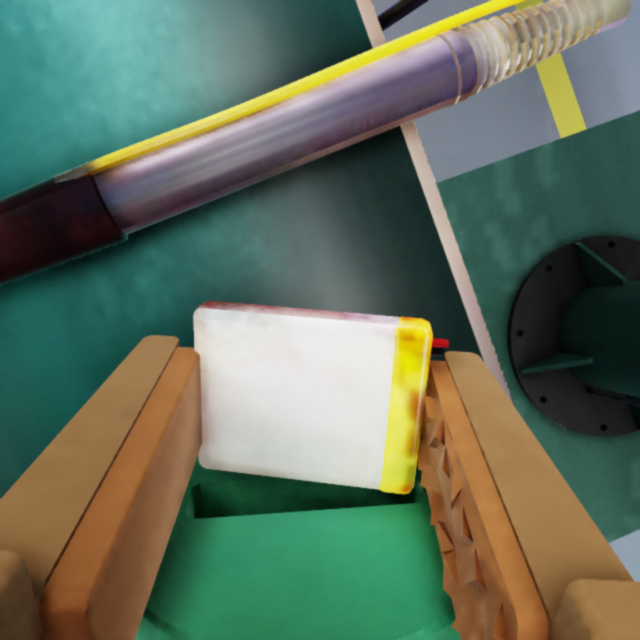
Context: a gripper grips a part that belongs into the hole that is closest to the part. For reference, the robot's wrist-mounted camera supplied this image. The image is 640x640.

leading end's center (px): (304, 476)
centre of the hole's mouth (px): (307, 492)
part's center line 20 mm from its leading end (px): (312, 326)
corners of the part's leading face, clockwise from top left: (207, 455), (412, 480), (413, 498), (196, 472)
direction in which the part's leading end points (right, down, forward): [-0.06, 0.96, 0.27]
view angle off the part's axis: 58°
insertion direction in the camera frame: [0.01, 0.96, 0.29]
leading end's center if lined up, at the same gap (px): (306, 475)
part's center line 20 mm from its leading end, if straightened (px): (302, 326)
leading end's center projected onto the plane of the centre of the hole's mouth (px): (305, 492)
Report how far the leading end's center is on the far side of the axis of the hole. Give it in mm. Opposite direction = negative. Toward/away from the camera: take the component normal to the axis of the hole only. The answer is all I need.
-0.1
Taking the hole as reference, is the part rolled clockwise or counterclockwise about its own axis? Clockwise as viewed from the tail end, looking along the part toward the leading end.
clockwise
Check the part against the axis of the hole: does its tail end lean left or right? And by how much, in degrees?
right, 4°
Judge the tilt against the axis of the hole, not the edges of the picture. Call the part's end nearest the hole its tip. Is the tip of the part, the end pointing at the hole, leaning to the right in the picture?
No
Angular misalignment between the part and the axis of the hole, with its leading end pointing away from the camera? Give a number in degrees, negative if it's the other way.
-1
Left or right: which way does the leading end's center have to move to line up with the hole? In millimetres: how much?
right, 0.3 mm
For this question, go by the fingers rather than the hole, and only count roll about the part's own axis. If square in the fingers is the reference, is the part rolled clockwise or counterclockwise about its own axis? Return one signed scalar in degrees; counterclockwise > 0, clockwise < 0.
-7
